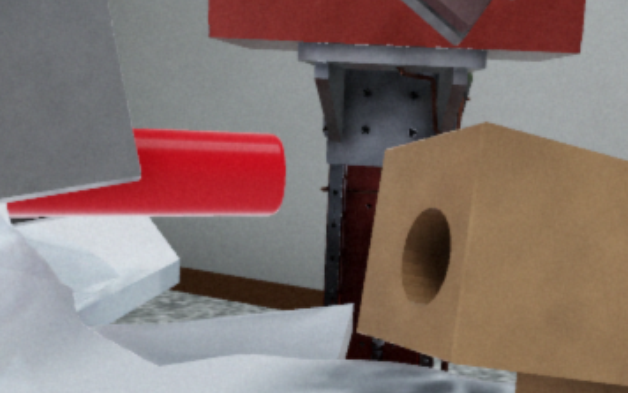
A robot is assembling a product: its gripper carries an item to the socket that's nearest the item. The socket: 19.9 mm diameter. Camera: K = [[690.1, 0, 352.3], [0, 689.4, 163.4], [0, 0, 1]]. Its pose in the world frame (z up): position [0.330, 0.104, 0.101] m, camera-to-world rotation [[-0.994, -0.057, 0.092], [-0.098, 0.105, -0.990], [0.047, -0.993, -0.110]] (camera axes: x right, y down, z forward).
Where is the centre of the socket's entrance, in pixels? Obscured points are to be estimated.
(424, 256)

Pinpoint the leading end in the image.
(276, 174)

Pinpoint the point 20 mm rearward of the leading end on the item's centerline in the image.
(164, 172)

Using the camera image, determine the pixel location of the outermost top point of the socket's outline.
(434, 207)

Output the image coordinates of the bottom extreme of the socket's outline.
(415, 306)

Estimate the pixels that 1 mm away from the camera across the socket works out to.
2.4

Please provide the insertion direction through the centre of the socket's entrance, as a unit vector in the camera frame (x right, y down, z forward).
[0.91, 0.21, 0.35]

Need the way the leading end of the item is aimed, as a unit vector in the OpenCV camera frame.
[0.94, 0.02, 0.34]

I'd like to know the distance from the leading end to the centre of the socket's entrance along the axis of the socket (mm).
33.2 mm

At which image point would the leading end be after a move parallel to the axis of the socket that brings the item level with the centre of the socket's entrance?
(433, 208)

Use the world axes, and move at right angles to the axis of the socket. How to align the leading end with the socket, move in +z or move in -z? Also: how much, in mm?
-z, 9.4 mm

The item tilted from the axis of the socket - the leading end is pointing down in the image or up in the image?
Up

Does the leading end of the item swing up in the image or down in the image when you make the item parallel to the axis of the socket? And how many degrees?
Down, 11°

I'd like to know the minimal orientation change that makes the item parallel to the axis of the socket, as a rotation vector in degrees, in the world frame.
[5, -10, 0]

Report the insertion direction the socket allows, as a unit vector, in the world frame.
[-0.89, -0.42, -0.21]

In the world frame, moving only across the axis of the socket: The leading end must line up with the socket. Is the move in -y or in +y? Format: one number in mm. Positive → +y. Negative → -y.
2.1
